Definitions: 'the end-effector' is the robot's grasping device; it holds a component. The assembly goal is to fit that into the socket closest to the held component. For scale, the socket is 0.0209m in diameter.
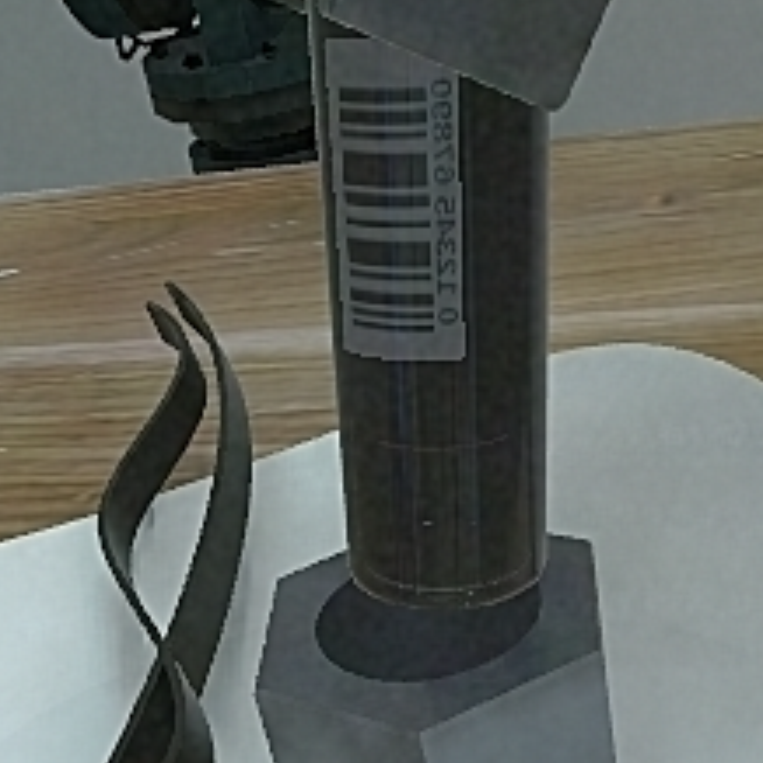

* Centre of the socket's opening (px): (426, 611)
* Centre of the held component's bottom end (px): (447, 571)
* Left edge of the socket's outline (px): (315, 633)
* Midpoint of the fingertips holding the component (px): (390, 32)
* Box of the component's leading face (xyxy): [350, 531, 546, 615]
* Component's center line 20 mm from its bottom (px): (440, 360)
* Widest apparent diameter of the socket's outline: 229 px
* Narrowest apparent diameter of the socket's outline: 128 px
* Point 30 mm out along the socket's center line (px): (366, 305)
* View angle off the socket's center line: 56°
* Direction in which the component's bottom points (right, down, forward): [0.07, 0.87, 0.48]
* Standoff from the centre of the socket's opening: 2 mm
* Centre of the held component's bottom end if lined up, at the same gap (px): (423, 593)
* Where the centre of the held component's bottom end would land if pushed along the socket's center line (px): (450, 589)

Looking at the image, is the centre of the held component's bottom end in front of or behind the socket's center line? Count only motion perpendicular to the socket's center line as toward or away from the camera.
Behind

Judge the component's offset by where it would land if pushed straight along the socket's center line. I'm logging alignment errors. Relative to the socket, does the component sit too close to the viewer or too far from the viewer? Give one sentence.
It sits too far from the viewer.

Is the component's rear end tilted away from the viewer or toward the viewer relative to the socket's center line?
Away

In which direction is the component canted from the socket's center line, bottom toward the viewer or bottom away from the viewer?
Toward

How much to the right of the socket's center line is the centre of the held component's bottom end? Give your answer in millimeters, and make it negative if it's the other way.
3

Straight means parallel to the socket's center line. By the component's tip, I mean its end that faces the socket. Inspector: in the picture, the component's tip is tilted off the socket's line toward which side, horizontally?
Left

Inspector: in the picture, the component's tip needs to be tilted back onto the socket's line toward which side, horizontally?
Right
